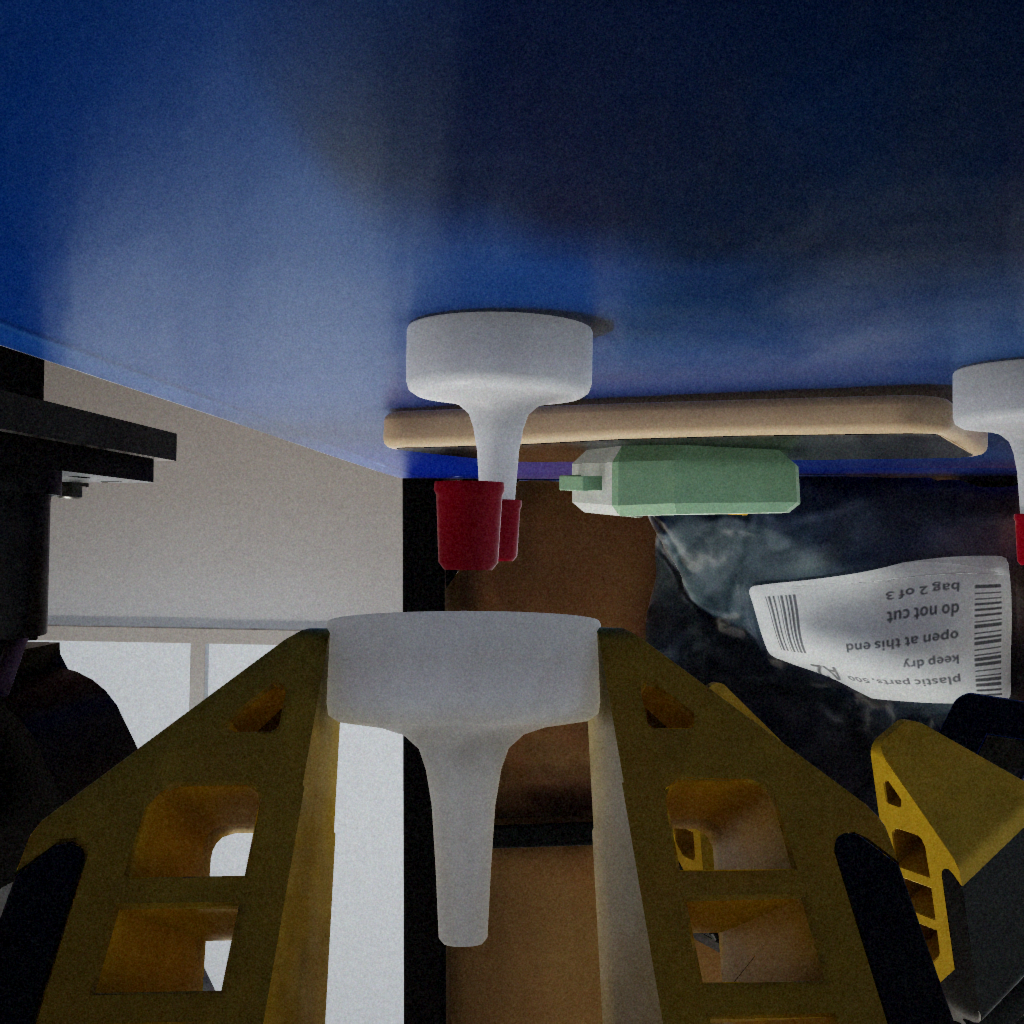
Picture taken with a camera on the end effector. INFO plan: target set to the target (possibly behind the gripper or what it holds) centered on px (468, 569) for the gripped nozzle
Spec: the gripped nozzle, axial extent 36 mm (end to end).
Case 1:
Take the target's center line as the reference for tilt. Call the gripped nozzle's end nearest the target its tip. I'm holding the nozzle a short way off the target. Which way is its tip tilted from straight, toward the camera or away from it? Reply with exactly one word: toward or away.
away
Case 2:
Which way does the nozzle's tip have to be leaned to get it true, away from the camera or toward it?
Toward
